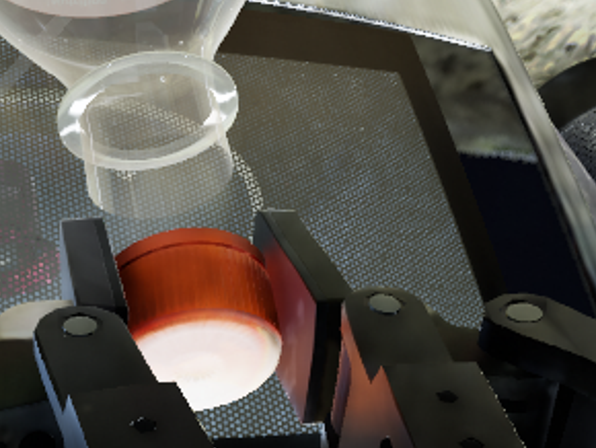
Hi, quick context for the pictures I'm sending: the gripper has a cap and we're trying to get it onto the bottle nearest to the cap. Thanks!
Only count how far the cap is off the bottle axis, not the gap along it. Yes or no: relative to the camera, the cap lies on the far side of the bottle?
Yes
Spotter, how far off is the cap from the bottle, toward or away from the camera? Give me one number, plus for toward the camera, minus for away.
-9.3 mm
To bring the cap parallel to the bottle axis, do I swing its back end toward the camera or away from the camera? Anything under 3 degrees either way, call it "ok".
Away
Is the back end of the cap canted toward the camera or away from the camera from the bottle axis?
Toward
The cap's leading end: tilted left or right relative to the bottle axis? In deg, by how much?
1 degree right
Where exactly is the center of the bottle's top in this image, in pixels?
[149, 119]
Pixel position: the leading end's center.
[183, 286]
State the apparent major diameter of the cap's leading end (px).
172
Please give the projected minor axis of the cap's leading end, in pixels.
107
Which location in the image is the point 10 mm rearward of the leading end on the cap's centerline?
[190, 333]
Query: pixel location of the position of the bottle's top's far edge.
[159, 169]
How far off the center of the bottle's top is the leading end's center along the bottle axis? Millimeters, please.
29.2 mm
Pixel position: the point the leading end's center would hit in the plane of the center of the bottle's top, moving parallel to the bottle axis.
[157, 147]
